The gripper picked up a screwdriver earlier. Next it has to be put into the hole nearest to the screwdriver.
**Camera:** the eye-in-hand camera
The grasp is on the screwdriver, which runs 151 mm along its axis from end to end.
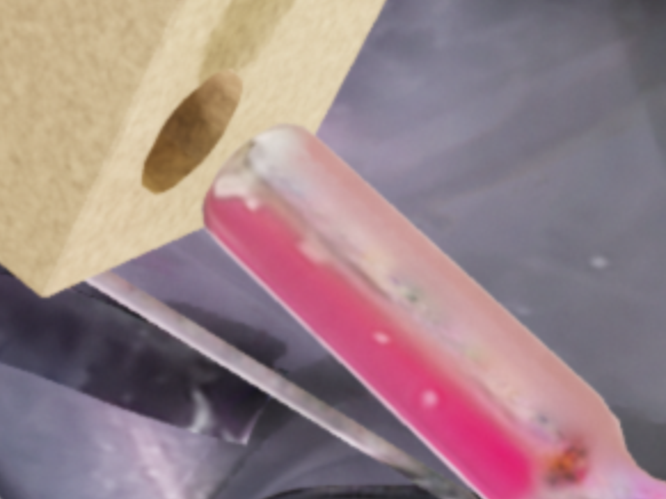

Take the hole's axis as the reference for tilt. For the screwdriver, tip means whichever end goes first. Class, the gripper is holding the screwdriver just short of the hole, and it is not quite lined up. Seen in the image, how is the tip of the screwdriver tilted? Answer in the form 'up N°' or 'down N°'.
up 6°

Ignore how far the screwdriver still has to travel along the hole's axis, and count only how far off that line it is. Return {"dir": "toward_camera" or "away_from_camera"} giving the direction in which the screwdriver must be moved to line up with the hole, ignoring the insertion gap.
{"dir": "away_from_camera"}
